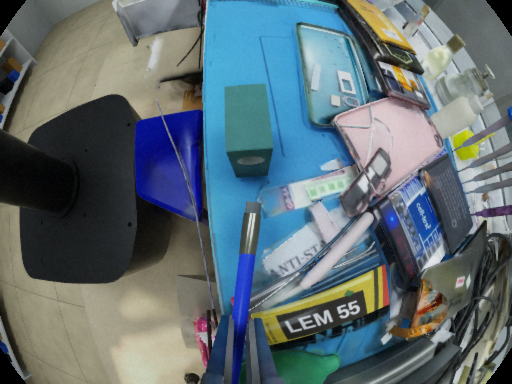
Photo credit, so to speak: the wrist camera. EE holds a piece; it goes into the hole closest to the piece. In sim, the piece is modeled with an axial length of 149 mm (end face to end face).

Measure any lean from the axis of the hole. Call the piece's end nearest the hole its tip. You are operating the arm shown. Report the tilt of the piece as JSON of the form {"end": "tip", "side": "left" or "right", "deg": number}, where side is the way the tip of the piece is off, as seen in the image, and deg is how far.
{"end": "tip", "side": "right", "deg": 11}
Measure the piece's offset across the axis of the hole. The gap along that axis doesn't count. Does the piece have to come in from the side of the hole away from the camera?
No
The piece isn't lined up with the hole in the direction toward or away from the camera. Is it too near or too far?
Too near
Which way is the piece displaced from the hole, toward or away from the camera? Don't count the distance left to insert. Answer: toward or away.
toward
